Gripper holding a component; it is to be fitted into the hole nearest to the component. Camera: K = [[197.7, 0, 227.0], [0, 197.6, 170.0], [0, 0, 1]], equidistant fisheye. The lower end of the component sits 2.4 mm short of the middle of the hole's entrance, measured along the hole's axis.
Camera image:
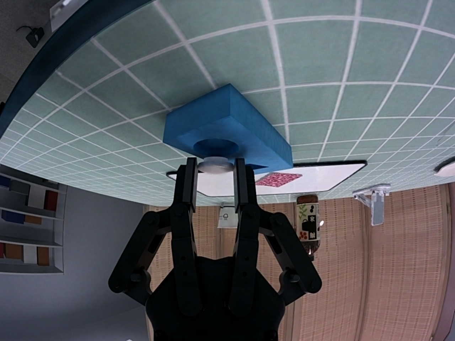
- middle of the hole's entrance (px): [216, 148]
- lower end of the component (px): [215, 159]
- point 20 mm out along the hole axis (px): [215, 175]
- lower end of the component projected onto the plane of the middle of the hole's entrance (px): [215, 156]
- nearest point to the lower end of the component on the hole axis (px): [215, 151]

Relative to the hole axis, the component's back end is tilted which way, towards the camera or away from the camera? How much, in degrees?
away, 7.5°

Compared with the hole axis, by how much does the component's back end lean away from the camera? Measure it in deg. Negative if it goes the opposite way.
7.5

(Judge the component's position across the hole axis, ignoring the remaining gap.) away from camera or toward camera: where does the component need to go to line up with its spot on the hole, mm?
toward camera, 16.6 mm
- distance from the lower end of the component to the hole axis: 16.6 mm
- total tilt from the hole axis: 7.5°
